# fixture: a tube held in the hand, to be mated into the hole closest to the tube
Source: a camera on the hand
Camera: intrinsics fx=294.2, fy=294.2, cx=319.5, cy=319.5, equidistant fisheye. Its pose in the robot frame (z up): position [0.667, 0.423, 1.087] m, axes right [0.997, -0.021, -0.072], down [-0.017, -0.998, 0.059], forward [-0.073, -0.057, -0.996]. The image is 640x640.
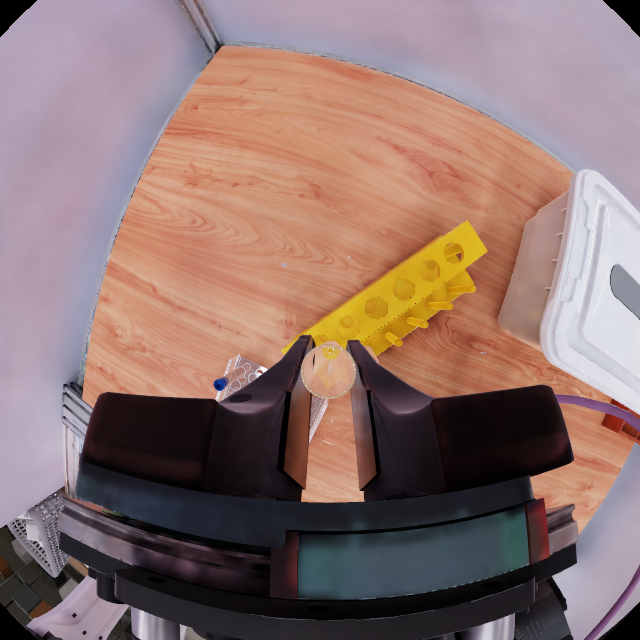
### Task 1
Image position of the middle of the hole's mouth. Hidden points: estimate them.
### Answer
[321, 346]
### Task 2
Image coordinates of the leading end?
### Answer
[330, 350]
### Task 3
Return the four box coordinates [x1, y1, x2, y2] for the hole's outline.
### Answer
[309, 334, 332, 357]
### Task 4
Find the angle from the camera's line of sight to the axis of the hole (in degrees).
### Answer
9
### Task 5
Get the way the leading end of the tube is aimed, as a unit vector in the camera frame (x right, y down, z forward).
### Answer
[0.04, 0.06, 1.00]
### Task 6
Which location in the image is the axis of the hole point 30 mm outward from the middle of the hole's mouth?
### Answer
[318, 351]
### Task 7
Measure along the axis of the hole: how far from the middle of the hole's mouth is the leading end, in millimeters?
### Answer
Unclear from nearly end-on: probably 0 to 18 mm. A side view would help.
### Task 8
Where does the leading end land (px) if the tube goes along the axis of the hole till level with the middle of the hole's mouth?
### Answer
[331, 349]
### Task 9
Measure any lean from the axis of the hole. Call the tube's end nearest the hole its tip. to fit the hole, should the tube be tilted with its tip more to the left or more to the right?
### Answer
right
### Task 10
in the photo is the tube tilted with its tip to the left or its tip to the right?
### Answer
left
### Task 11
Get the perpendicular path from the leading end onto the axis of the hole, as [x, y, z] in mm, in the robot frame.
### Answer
[-9.6, 3.0, 0.0]
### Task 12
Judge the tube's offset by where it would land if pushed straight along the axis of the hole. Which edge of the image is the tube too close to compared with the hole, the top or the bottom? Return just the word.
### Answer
bottom
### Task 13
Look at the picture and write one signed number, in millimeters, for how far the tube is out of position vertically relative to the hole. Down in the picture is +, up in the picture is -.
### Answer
+2.8 mm
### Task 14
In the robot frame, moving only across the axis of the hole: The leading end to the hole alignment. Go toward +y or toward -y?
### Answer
+y
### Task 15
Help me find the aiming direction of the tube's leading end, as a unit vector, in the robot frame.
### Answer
[-0.03, -0.12, -0.99]
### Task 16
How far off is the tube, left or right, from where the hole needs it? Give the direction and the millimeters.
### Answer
9.7 mm right
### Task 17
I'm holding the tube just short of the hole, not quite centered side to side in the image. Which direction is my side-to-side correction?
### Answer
Leftward.
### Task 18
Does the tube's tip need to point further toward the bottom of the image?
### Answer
No
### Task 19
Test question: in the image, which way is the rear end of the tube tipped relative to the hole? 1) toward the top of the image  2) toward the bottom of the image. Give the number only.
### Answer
1
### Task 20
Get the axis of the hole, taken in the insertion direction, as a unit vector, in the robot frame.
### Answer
[0.00, 0.00, -1.00]
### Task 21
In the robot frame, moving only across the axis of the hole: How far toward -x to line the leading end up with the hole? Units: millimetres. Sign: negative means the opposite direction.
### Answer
+9.6
